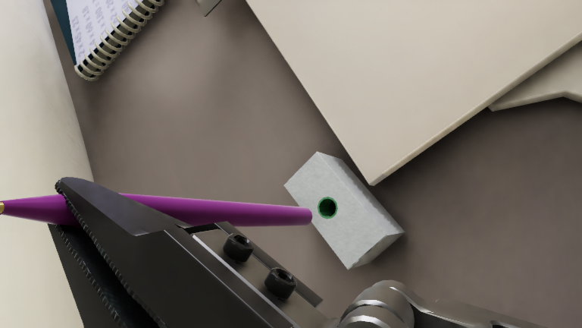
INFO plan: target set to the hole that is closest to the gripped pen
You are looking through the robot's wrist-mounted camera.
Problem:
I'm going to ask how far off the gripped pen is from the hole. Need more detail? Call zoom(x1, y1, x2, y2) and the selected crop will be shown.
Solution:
zoom(260, 170, 360, 270)
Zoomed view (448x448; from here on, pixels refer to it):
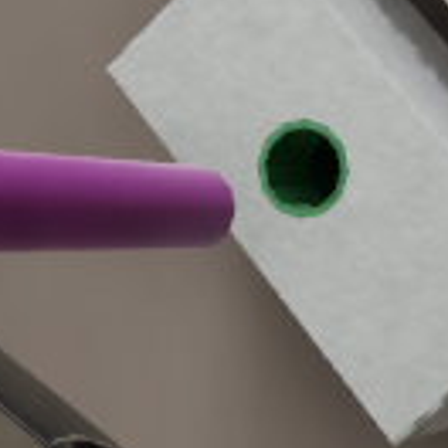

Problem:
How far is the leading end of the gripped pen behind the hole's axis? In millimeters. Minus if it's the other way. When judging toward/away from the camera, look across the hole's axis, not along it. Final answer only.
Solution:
-2

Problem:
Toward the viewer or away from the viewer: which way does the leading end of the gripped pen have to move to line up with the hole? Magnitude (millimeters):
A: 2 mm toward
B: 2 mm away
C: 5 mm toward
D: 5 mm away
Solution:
B

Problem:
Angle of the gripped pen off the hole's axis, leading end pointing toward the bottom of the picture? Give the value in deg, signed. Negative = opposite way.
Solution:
1.3

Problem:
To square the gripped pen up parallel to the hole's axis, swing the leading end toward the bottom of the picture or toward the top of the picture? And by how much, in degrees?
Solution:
1.3 deg up

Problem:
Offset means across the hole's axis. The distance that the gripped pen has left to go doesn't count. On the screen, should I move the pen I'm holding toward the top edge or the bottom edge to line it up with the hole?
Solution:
top

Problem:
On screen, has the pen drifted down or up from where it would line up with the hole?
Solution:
Down
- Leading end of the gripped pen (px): (197, 207)
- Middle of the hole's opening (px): (302, 168)
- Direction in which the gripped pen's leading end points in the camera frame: [0.48, 0.13, 0.87]
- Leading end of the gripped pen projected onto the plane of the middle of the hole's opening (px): (316, 205)
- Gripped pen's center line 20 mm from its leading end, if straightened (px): (99, 209)
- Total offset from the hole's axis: 5 mm
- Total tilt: 1.3 deg
